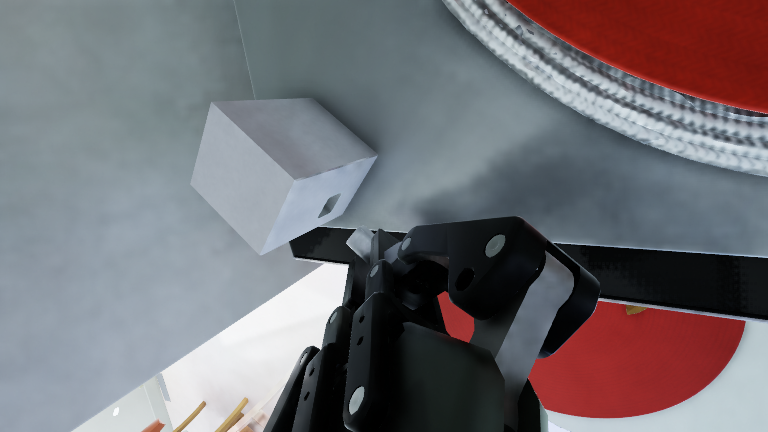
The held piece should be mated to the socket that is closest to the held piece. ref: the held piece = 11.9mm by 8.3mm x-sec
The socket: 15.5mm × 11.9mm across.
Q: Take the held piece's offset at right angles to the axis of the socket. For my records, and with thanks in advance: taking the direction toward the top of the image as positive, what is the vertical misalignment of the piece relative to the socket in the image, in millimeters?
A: -2 mm
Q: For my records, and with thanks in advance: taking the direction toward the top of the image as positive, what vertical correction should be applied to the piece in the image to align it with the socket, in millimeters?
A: +2 mm
